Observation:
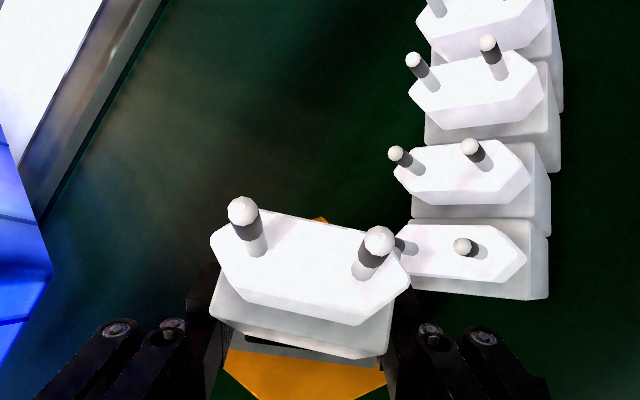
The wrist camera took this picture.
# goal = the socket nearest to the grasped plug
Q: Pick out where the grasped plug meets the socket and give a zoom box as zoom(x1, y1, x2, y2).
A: zoom(190, 130, 460, 400)
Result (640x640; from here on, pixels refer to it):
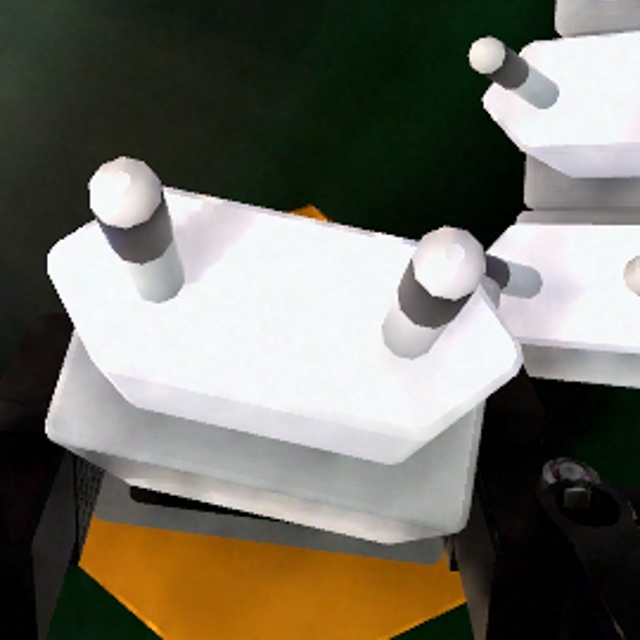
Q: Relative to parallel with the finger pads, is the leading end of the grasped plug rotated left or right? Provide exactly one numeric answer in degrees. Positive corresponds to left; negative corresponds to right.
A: 0
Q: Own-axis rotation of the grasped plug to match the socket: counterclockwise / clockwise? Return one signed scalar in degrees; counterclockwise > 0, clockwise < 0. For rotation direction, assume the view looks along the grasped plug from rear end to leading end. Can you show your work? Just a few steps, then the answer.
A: Across its leading end, its midline runs from [144, 397] to [412, 457]
Matched to the socket, that would run from [142, 409] to [413, 445]
So it's rolled about 5° clockwise
Answer: 5
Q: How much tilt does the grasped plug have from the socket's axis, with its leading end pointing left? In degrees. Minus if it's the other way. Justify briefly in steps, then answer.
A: Leading end at [277, 427]
50 mm back along its center line: [280, 351]
If it were straight, that would be at [288, 328]
The difference has a component of 7.9 px left
At about 11.45 px/mm, that's 7.9 / 11.45 = 0.7 mm
Its rear end leans asin(0.7 / 50) = 1° that way, so its leading end points right
Answer: -1
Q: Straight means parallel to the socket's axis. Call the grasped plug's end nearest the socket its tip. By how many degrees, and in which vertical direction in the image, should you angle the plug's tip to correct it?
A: 2° down
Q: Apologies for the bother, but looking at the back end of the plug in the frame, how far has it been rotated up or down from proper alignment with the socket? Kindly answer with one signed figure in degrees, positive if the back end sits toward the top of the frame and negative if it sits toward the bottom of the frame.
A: -2°
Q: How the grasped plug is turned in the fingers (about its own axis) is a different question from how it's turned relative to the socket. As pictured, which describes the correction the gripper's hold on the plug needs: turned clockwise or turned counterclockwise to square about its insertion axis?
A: It needs to be turned counterclockwise.
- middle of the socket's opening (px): [280, 429]
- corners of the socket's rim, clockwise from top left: [160, 326], [423, 361], [410, 539], [126, 501]
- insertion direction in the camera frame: [-0.05, 0.42, 0.91]
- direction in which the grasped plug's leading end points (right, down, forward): [-0.03, 0.38, 0.92]
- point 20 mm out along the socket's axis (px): [284, 400]
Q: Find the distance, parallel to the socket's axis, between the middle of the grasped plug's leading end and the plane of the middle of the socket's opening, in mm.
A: Can't tell exactly from nearly end-on: about 2 to 17 mm. A side view would settle it.
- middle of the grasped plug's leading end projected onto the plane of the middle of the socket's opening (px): [277, 432]
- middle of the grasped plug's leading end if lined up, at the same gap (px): [281, 423]
